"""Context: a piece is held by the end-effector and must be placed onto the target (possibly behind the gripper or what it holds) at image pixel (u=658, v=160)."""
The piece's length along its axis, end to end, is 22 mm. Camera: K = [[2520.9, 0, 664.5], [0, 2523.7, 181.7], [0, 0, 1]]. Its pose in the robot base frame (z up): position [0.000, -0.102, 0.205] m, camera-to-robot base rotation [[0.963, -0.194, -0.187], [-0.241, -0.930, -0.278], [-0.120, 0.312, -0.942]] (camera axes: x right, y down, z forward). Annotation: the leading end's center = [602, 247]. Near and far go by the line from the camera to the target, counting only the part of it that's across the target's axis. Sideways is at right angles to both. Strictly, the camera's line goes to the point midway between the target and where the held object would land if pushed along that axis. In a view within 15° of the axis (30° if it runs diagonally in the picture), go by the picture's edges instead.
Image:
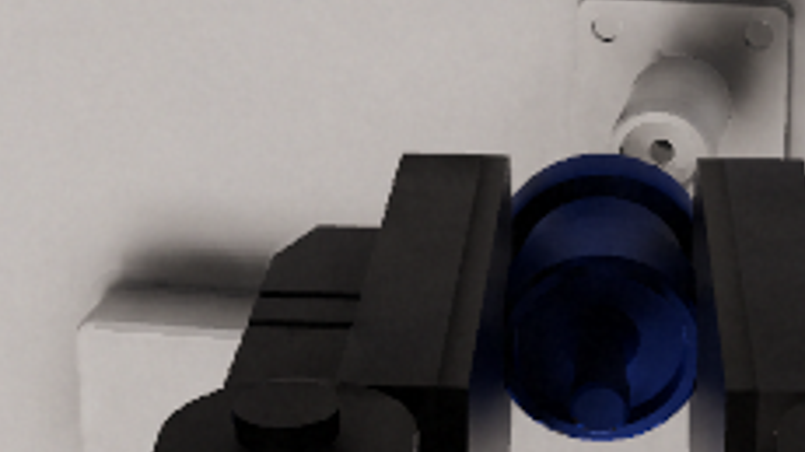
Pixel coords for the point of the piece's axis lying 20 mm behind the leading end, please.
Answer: [599, 396]
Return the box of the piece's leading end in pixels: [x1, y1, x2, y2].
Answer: [495, 149, 708, 341]
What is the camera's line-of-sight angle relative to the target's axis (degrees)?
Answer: 19.1°
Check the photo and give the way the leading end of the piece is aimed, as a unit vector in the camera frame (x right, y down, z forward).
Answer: [-0.02, -0.42, 0.91]
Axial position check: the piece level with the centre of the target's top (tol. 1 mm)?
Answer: No
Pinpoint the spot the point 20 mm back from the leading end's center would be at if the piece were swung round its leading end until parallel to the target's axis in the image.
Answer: [553, 360]
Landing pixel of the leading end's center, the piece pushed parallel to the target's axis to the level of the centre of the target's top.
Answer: [649, 135]
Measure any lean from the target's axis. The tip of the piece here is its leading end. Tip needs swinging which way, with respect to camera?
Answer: Away from the camera.
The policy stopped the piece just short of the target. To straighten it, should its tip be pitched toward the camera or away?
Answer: Its tip should be pitched away from the camera.
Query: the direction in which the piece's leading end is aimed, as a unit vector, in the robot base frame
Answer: [-0.10, 0.14, -0.98]
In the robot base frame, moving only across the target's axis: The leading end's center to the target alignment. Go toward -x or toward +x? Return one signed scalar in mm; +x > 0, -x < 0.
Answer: 0.1
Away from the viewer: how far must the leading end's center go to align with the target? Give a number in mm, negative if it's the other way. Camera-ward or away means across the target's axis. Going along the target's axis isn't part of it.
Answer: 1.6
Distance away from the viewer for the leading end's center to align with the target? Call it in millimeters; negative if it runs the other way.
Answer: 1.6
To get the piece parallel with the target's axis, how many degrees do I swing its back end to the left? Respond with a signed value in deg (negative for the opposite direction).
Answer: 9.6
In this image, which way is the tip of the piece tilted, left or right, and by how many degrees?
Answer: Left, 9.6 degrees
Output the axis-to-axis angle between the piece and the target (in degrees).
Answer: 10.2°
